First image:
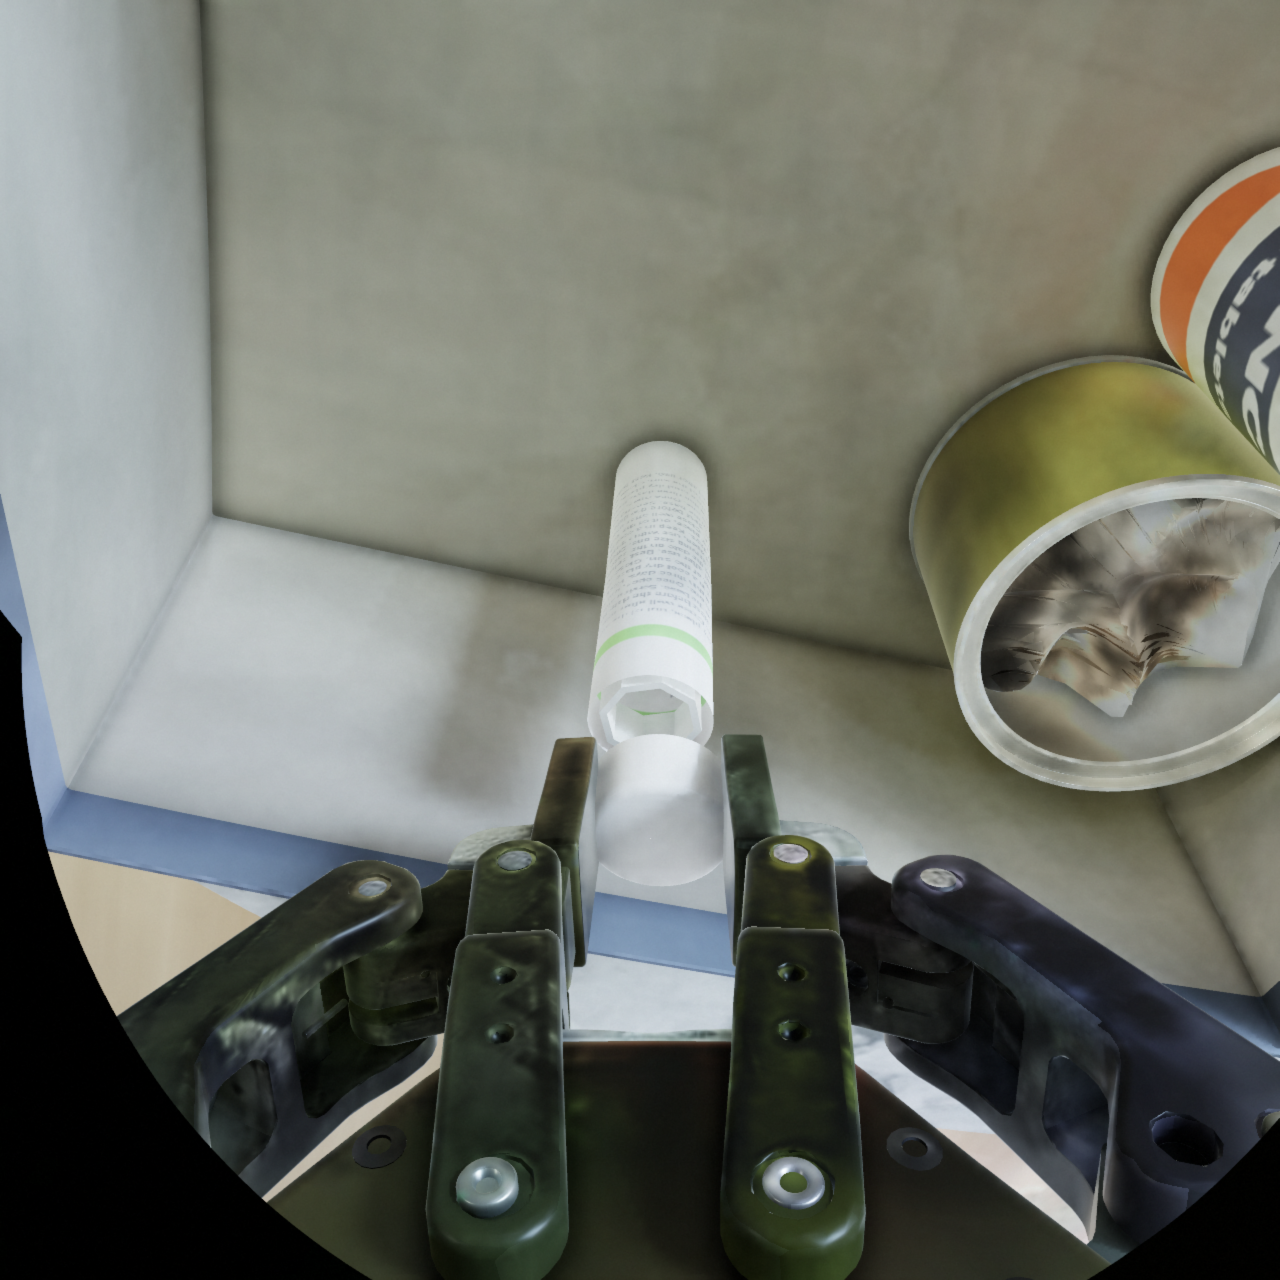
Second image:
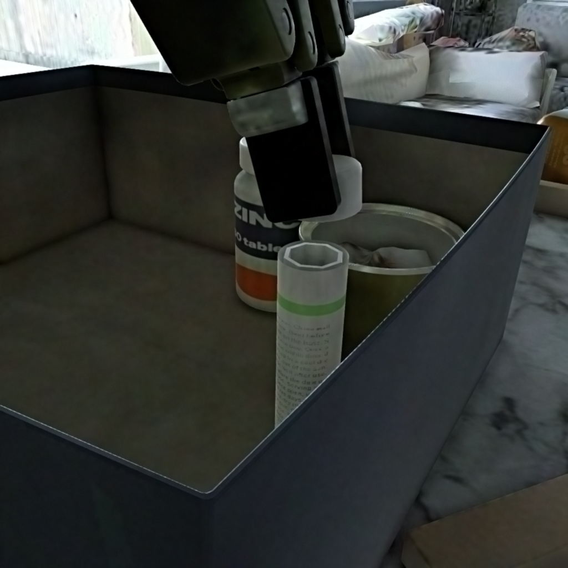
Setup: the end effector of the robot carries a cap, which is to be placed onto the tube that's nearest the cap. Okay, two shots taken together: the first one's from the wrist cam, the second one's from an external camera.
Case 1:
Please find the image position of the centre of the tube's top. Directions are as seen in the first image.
(650, 722)

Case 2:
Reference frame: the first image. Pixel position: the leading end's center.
(660, 786)

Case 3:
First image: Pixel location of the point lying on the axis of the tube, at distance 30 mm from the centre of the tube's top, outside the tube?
(646, 840)

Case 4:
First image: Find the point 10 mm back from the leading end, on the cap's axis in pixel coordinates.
(659, 824)

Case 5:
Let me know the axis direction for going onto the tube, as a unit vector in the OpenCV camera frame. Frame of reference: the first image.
[0.03, -0.60, 0.80]

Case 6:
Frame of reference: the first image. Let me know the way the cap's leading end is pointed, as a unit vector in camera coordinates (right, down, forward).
[0.04, -0.53, 0.85]

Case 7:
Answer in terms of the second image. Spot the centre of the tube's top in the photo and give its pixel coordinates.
(313, 254)

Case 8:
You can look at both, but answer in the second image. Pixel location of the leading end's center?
(323, 207)

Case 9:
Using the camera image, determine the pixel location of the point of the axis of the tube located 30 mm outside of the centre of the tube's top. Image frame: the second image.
(318, 162)

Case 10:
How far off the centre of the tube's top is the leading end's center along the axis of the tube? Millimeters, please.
15 mm

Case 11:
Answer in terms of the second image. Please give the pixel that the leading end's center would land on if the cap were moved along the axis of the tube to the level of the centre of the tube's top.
(320, 252)

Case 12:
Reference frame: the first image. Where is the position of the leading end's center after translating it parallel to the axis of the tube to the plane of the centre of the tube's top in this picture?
(661, 729)

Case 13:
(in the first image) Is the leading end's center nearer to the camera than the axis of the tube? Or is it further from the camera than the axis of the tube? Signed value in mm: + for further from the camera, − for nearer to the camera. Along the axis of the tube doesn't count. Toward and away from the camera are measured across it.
2

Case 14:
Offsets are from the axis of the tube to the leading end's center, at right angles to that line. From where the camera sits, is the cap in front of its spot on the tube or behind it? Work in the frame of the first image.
behind

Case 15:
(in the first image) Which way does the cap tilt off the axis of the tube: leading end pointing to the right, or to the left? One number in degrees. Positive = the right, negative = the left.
1

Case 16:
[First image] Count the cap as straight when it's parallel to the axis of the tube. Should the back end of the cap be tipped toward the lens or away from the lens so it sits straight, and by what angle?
Away from the lens, 5°
